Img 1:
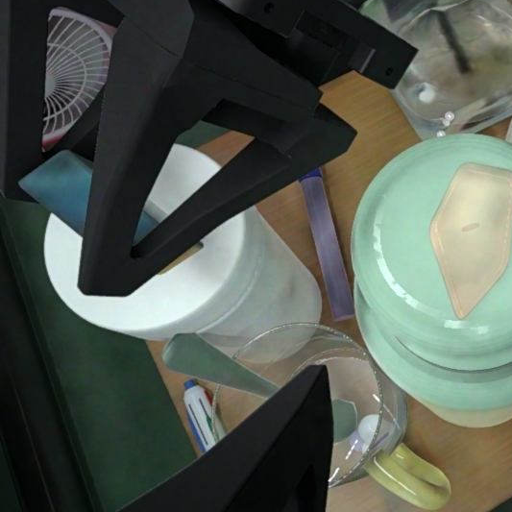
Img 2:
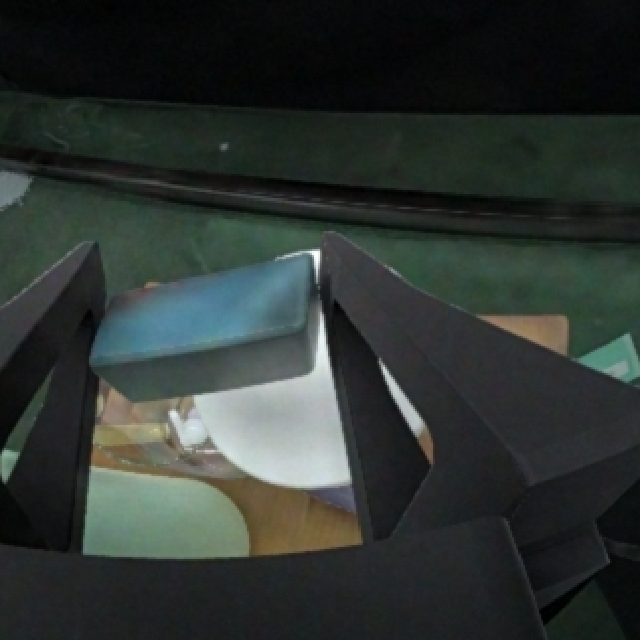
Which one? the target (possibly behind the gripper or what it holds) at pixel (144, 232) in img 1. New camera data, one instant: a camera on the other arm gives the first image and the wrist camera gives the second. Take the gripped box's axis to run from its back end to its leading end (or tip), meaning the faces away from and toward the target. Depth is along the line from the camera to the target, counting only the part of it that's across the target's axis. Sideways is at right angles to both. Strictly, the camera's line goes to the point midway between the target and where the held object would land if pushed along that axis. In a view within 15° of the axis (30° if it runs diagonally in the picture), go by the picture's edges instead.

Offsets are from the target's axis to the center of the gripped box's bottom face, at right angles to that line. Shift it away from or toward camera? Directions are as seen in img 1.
Away

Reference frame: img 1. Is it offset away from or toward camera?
Toward

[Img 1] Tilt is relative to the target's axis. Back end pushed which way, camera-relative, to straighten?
Toward the camera.

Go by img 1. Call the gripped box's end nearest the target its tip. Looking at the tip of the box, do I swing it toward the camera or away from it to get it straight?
Away

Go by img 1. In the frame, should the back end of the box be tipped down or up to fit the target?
up

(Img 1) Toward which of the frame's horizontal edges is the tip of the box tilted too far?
Toward the top edge

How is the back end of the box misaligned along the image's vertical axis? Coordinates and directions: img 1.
Tilted down
